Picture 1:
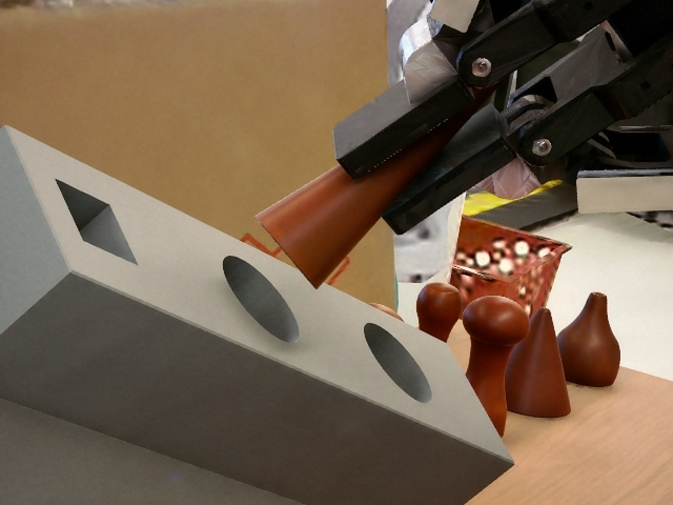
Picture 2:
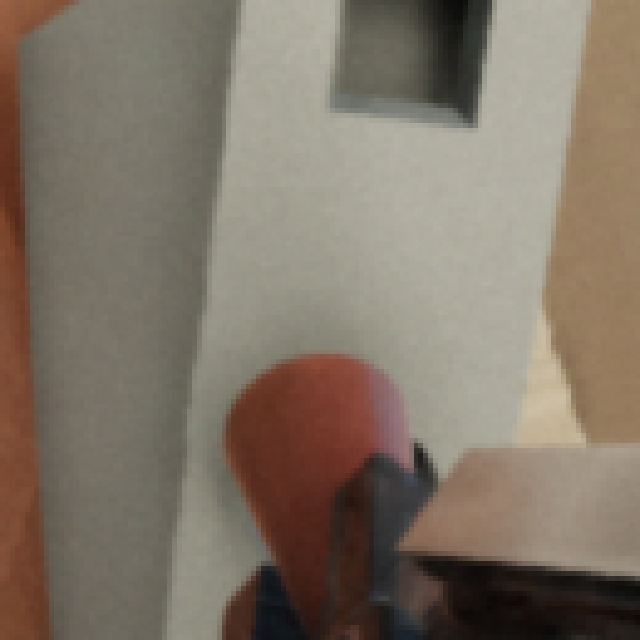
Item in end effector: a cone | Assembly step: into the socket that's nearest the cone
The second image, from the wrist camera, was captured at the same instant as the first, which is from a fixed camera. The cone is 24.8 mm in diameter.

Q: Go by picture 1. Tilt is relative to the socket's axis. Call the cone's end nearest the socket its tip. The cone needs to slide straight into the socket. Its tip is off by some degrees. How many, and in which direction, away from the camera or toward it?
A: 18 degrees, toward the camera.

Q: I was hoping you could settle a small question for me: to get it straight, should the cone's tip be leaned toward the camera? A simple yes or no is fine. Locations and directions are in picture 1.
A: No

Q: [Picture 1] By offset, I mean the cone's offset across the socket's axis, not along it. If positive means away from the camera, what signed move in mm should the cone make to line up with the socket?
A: +18 mm

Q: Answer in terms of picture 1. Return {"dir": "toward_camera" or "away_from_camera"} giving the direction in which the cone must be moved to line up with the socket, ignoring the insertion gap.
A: {"dir": "away_from_camera"}
